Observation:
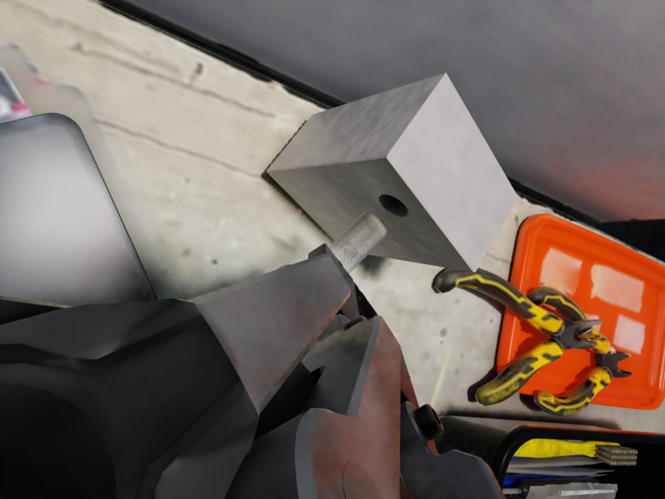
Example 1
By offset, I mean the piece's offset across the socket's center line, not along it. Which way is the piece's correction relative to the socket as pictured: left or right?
Right
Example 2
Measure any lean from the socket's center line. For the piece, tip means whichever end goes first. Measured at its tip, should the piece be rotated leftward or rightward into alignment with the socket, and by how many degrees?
Leftward, 10°
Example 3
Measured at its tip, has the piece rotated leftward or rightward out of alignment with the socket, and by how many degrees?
Rightward, 10°
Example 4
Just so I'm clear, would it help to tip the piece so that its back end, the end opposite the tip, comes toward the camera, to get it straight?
No
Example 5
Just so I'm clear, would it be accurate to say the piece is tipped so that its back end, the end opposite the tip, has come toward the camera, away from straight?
Yes
